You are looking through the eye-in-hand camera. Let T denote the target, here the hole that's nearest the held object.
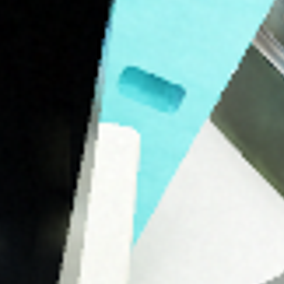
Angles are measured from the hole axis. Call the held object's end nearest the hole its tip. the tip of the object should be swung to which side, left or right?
right

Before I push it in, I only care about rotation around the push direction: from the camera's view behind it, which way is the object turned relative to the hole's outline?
Counterclockwise

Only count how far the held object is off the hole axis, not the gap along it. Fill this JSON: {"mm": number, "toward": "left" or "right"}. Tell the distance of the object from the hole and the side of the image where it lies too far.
{"mm": 5, "toward": "left"}

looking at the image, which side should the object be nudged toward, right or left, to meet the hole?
right

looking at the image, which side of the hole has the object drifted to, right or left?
left
